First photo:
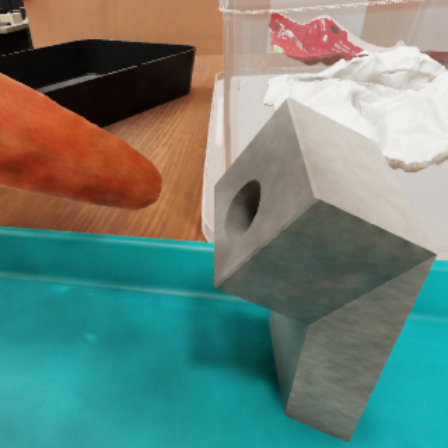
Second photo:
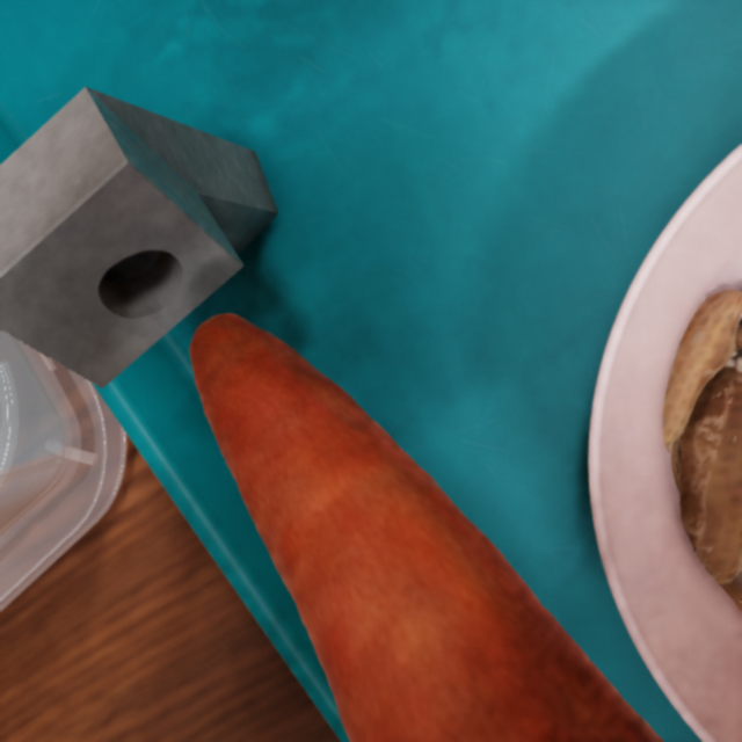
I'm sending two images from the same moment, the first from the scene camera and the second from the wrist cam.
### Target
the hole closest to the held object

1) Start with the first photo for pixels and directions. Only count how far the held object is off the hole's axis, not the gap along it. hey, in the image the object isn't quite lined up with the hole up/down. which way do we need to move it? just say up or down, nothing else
up
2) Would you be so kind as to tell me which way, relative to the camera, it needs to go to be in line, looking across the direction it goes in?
Away from the camera
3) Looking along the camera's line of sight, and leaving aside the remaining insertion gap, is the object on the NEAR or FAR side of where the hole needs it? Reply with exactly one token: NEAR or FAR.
NEAR
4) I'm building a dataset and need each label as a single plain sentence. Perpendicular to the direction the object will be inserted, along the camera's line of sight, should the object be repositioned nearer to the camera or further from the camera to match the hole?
It should be repositioned further from the camera.
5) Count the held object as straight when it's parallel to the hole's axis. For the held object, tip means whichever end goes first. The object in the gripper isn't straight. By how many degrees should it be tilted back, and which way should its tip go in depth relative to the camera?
4°, tip toward the camera
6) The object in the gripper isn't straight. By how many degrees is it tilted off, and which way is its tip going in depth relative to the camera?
4°, tip away from the camera
